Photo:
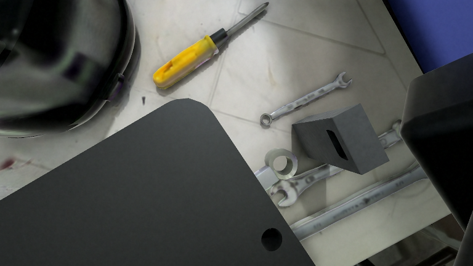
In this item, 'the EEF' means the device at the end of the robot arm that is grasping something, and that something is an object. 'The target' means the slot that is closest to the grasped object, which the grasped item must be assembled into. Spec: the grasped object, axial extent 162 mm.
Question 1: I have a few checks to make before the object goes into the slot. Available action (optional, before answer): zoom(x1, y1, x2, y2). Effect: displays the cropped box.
zoom(230, 90, 360, 220)
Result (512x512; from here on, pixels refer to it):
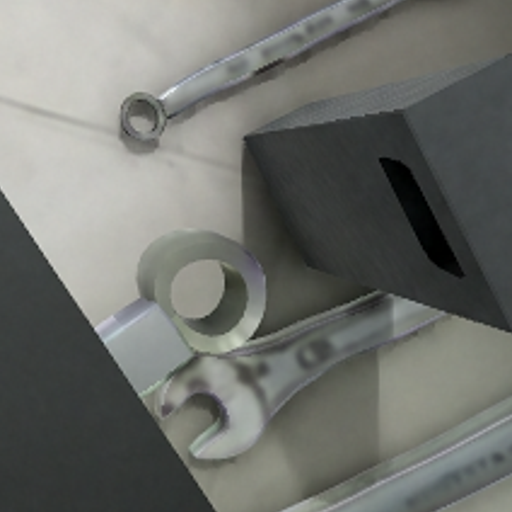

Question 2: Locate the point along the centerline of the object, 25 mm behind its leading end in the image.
(144, 330)

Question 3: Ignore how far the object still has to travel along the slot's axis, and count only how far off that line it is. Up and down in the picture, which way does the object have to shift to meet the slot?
Down

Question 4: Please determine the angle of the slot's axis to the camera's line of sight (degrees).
65 degrees

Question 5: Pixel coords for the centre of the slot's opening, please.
(419, 215)

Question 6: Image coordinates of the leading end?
(250, 256)

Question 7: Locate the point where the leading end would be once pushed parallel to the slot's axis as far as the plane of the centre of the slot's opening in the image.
(397, 180)

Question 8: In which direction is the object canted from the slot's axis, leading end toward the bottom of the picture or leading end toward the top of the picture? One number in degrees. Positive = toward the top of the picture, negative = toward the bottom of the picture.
+8

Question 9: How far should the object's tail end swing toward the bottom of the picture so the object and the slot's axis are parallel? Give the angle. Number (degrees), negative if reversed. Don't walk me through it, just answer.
-8

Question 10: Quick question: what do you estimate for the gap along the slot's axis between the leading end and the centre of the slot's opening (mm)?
32 mm
